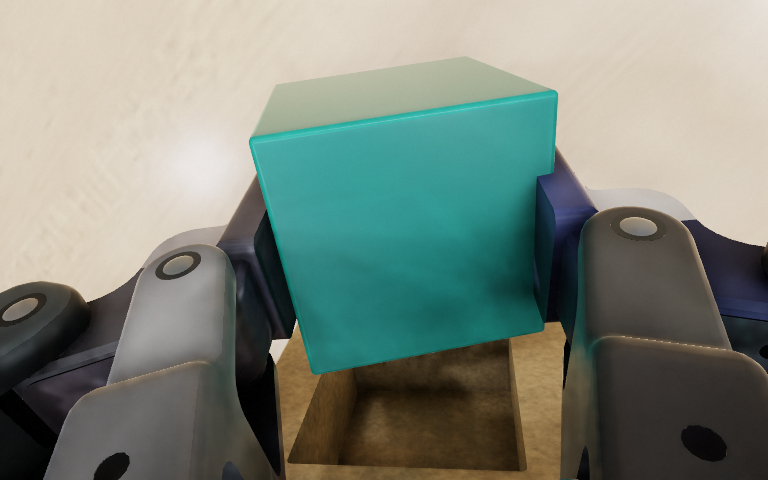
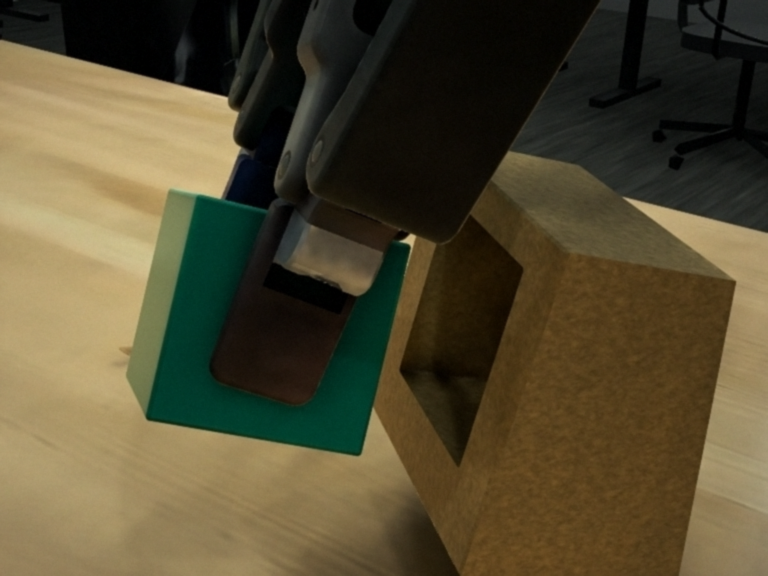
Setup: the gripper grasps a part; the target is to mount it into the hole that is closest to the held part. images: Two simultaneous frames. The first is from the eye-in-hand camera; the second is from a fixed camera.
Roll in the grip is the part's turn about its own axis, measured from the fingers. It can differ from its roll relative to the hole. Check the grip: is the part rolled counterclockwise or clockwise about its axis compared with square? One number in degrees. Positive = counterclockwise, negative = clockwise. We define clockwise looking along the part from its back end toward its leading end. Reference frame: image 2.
10

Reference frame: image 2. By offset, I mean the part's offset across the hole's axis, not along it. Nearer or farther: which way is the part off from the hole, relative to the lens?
Farther

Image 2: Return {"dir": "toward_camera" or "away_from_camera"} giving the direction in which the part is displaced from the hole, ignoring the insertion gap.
{"dir": "away_from_camera"}

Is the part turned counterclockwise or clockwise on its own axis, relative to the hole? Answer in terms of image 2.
counterclockwise

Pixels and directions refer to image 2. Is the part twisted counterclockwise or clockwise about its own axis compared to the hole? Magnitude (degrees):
counterclockwise, 16°

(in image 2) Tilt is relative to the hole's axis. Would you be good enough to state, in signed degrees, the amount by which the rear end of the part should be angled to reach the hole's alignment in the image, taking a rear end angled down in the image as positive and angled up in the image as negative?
+4°

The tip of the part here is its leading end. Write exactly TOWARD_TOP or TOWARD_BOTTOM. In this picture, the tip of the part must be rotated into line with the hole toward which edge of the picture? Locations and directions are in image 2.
TOWARD_TOP
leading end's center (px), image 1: [409, 287]
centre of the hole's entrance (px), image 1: [413, 379]
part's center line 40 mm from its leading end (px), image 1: [389, 111]
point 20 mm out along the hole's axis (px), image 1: [401, 309]
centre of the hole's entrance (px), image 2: [454, 325]
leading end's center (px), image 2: [356, 335]
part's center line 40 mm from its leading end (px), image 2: [179, 298]
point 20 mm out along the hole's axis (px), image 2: [371, 313]
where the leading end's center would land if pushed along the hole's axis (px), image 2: [445, 347]
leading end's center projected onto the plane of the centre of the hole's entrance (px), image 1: [420, 361]
